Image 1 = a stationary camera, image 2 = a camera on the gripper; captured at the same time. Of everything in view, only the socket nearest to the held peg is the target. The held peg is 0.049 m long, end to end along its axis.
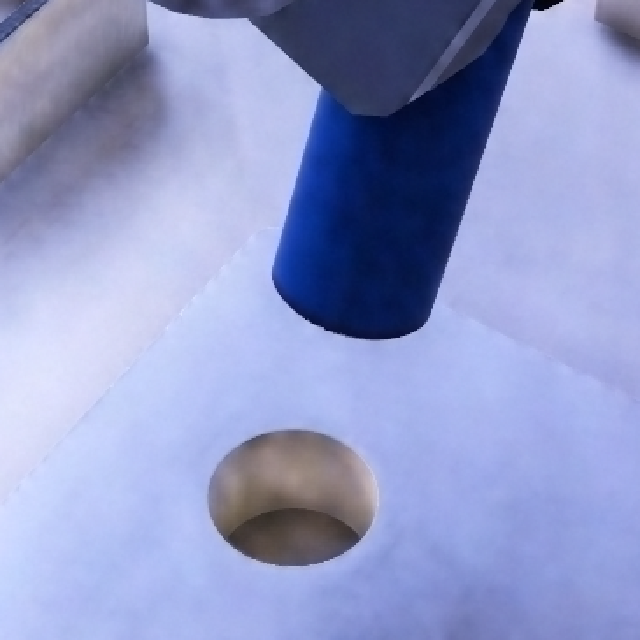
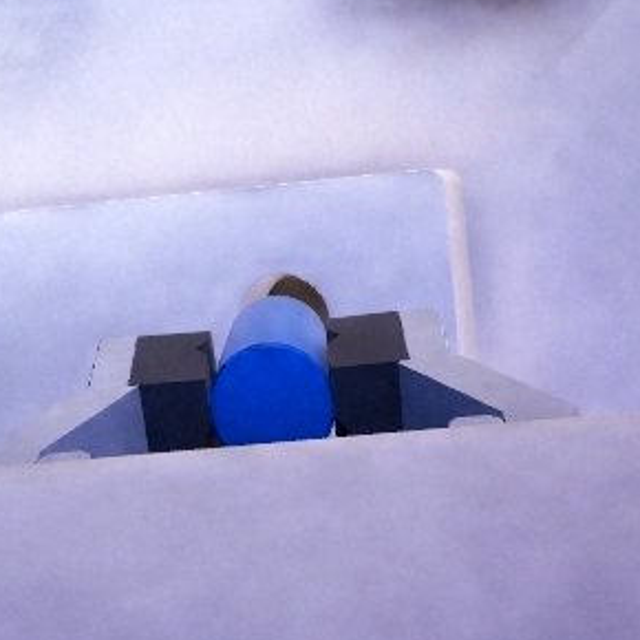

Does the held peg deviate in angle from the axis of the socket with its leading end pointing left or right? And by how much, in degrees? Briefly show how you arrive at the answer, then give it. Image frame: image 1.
Leading end at (350, 292)
20 mm back along its center line: (404, 112)
If it were straight, that would be at (354, 139)
The difference has a component of 51.6 px right
At about 11.28 px/mm, that's 51.6 / 11.28 = 4.6 mm
Its tail end leans asin(4.6 / 20) = 13° that way, so its leading end points left
So: 13° left

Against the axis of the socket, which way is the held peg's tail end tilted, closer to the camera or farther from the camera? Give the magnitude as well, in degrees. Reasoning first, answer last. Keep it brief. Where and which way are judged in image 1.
Leading end at (350, 292)
20 mm back along its center line: (404, 112)
If it were straight, that would be at (354, 139)
The difference has a component of 35.5 px farther from the camera
At about 7.84 px/mm, that's 35.5 / 7.84 = 4.5 mm
Its tail end leans asin(4.5 / 20) = 13° that way, so its leading end points closer to the camera
So: 13° farther

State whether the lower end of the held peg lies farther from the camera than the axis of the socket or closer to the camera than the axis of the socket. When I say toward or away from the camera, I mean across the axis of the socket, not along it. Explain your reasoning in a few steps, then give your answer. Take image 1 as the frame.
Image 1: leading end at (350, 292), socket at (293, 496)
Image 2: leading end at (277, 344), socket at (282, 322)
Let g be the gap along the axis, d the offset away from image 1's camera, and s the offset to the right in image 1
s ≈ 5.5 mm
In image 1 it looks 19.2 mm out along the axis: 0.6 g + 0.8 d - 0.02 s = 19.2
In image 2 it looks 1.6 mm out along the axis: 0.34 g - 0.87 d - 0.34 s = 1.6
Solving: g = 24.7 mm, d = 5.6 mm
So: farther
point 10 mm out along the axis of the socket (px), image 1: (292, 434)
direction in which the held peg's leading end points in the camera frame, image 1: [-0.24, 0.77, 0.59]
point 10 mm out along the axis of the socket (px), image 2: (262, 328)
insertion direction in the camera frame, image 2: [0.39, -0.05, 0.92]
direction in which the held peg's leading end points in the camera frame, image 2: [0.07, -0.10, 0.99]
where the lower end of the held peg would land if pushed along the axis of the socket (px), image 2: (324, 329)
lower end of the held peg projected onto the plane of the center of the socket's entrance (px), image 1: (346, 452)
